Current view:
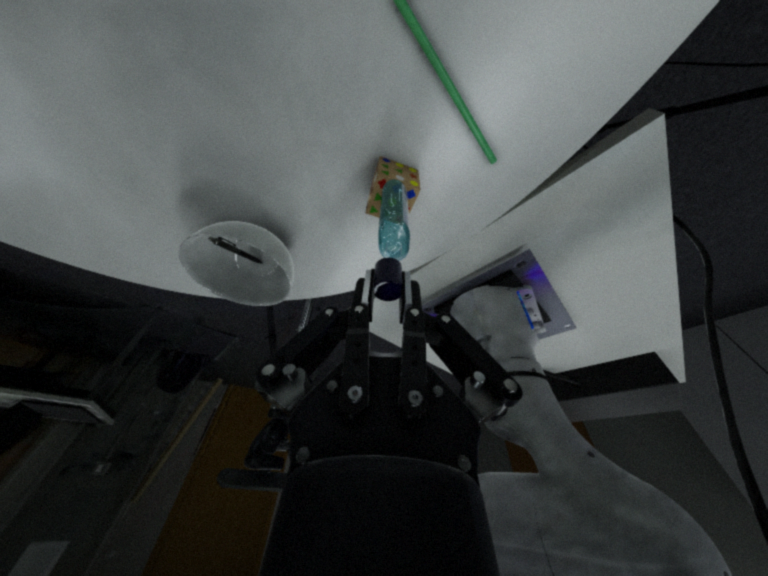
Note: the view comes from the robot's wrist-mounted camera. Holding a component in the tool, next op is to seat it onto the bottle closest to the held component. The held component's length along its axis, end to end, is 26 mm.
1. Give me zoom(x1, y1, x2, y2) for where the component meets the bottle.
zoom(330, 200, 440, 310)
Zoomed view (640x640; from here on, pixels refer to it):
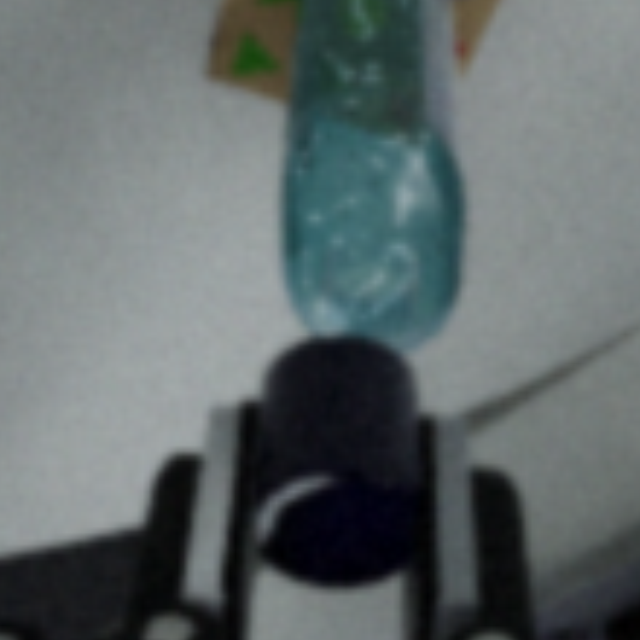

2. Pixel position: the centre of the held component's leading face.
x=339, y=394

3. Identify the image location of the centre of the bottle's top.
x=369, y=261

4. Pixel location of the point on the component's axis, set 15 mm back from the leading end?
x=339, y=470

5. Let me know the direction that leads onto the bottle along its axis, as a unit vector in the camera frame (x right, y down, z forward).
[0.03, -0.75, 0.66]

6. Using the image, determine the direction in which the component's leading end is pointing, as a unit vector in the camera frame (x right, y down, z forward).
[0.01, -0.74, 0.68]

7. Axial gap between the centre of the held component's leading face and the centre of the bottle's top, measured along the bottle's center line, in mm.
39 mm

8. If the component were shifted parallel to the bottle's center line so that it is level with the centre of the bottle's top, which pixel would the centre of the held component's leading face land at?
x=343, y=222

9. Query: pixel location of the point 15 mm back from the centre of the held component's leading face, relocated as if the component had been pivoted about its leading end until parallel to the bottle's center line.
x=337, y=472

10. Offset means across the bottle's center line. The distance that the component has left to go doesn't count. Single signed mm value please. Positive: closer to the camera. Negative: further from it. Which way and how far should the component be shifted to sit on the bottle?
-8
